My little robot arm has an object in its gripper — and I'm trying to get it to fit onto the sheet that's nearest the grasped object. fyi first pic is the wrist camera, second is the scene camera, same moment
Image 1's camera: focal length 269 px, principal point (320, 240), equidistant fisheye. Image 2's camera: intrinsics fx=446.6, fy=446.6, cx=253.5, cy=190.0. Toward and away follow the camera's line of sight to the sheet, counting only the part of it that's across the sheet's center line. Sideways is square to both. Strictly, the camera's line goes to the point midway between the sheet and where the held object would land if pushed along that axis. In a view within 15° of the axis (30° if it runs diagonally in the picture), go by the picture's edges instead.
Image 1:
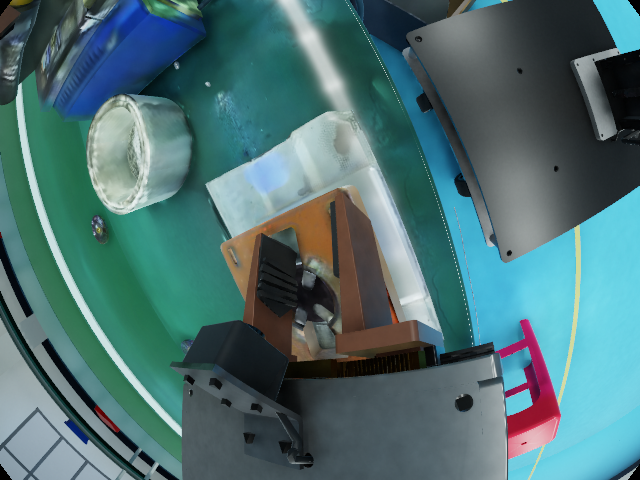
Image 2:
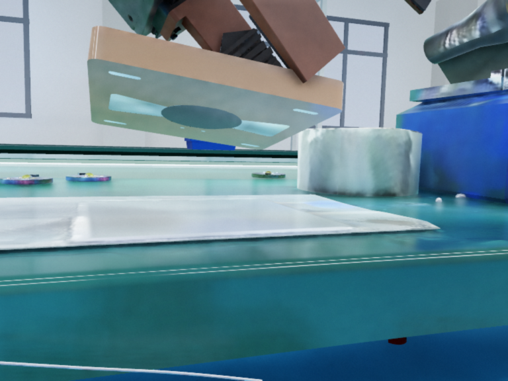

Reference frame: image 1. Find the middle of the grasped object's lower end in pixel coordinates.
(314, 292)

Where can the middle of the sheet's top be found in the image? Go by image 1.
(326, 268)

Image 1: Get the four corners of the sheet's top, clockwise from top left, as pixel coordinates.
(200, 187), (347, 100), (444, 340), (311, 373)

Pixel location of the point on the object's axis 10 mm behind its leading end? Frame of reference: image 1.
(307, 299)

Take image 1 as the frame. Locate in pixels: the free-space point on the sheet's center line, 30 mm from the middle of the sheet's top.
(318, 286)

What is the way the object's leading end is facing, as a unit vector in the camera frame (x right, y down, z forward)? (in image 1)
[0.43, -0.28, 0.86]

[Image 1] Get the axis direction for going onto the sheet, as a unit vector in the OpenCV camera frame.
[0.21, -0.34, 0.92]

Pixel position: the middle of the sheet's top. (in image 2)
(188, 209)

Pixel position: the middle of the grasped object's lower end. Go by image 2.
(200, 117)

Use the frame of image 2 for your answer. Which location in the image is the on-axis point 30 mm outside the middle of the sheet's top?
(188, 152)

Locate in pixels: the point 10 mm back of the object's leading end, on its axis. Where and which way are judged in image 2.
(202, 98)

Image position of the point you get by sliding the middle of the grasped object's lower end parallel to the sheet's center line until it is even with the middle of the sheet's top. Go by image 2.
(199, 210)

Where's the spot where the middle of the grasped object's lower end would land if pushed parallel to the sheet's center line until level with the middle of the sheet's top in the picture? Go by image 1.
(328, 261)

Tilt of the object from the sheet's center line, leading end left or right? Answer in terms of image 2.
Left

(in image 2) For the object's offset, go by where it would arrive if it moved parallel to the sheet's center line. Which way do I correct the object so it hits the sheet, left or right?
left

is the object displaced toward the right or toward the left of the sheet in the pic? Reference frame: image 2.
toward the right

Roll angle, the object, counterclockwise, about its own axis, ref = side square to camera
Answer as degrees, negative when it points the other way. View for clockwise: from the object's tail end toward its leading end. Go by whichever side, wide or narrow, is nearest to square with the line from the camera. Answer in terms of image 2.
11.3

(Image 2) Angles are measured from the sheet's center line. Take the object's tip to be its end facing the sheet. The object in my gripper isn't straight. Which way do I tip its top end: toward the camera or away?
Toward the camera.

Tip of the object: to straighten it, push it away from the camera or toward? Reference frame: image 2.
Away

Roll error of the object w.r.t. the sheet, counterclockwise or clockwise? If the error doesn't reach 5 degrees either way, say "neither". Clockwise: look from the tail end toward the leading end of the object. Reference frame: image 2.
neither

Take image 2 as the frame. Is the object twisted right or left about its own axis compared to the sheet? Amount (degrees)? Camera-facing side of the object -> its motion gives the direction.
0.9 degrees left

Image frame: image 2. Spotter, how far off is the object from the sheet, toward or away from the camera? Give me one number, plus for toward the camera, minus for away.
+3.2 mm

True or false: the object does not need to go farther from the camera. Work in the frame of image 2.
False

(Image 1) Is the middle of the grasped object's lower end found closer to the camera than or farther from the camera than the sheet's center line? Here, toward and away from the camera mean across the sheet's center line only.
Closer
